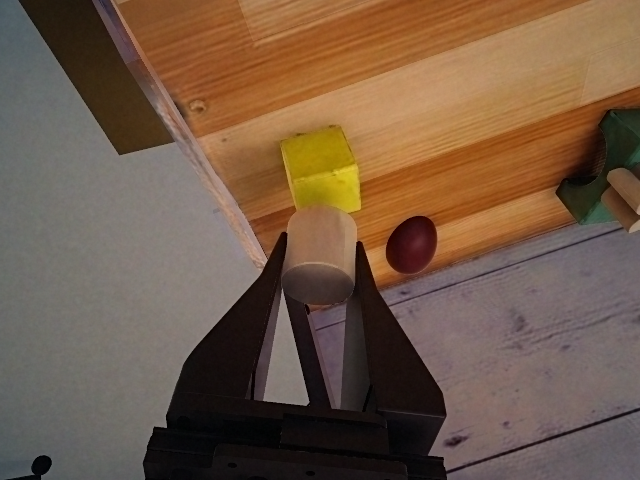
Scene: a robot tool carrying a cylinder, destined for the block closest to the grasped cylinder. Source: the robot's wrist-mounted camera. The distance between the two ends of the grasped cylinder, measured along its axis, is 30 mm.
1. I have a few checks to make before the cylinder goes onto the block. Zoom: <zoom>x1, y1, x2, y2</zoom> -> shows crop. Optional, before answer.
<zoom>230, 160, 430, 360</zoom>
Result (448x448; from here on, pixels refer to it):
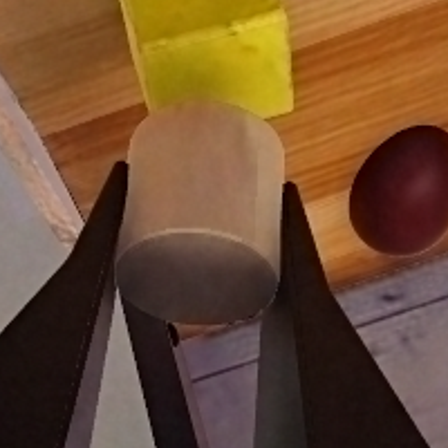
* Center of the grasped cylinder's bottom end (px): [207, 150]
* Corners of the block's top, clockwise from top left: [137, 54], [286, 14], [296, 112], [161, 149]
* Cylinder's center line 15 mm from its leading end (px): [201, 213]
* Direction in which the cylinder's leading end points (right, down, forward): [0.07, -0.76, 0.64]
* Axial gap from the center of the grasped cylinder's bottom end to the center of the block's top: 16 mm
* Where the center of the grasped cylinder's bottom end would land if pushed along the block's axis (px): [186, 90]
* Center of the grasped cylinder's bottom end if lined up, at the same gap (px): [242, 144]
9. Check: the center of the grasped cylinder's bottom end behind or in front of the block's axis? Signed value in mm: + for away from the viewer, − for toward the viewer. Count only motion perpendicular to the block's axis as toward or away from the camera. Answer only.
-2
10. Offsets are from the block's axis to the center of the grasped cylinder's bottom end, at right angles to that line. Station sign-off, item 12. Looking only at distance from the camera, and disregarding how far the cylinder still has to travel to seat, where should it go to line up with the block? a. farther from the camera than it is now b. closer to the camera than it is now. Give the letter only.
a
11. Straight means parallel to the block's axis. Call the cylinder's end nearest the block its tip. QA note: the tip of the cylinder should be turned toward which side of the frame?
Left
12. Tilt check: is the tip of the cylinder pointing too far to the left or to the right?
right
